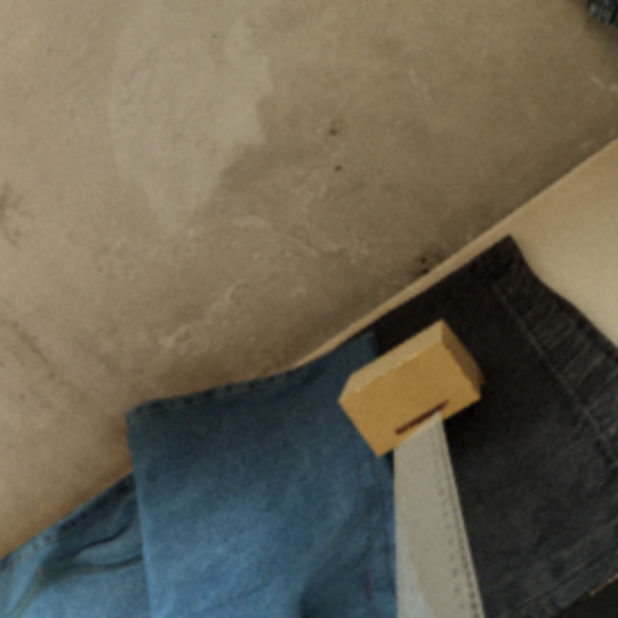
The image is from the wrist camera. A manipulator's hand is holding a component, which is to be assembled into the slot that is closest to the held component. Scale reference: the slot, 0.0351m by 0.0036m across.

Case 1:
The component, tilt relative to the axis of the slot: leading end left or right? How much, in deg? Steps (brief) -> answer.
Leading end at (417, 431)
50 mm back along its center line: (421, 471)
If it were straight, that would be at (412, 471)
The difference has a component of 9.5 px right
At about 2.12 px/mm, that's 9.5 / 2.12 = 4.5 mm
Its rear end leans asin(4.5 / 50) = 5° that way, so its leading end points left
Answer: Left, 5°
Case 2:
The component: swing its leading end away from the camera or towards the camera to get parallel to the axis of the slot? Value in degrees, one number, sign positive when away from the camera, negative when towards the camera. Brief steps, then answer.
Leading end at (417, 431)
50 mm back along its center line: (421, 471)
If it were straight, that would be at (412, 471)
The difference has a component of 1.2 px towards the camera
At about 1.87 px/mm, that's 1.2 / 1.87 = 0.6 mm
Its rear end leans asin(0.6 / 50) = 1° that way, so its leading end points away from the camera
Answer: -1
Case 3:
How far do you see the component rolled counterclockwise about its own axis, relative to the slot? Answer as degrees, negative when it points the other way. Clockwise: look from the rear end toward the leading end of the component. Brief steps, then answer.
Across its leading end, its midline runs from (395, 450) to (440, 411)
Matched to the slot, that would run from (391, 446) to (443, 415)
So it's rolled about 10° counterclockwise
Answer: 10
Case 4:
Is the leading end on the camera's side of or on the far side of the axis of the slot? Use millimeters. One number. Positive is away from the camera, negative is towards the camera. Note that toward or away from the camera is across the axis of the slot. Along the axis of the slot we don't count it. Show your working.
Leading end at (417, 431), slot at (422, 417)
Gap along the axis ≈ 4.0 mm
Pushed straight in, it lands at (417, 428)
Its miss has a component of 11.1 px away from the camera
Scale that way ≈ 1.67 px/mm
Offset = 11.1 / 1.67 = 6.6 mm
Answer: 6.6
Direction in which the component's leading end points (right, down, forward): [-0.06, -0.11, 0.99]
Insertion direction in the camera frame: [0.03, -0.11, 0.99]
